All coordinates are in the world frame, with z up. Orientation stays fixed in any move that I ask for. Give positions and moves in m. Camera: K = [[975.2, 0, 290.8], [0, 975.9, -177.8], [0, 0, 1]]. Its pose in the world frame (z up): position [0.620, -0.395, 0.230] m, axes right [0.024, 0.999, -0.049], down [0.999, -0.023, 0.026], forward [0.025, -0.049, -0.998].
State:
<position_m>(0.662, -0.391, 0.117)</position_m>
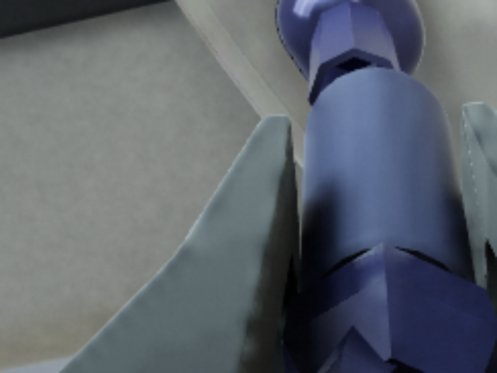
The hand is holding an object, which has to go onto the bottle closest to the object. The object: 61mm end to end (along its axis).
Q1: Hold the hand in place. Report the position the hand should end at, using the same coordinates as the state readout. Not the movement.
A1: (0.662, -0.391, 0.117)
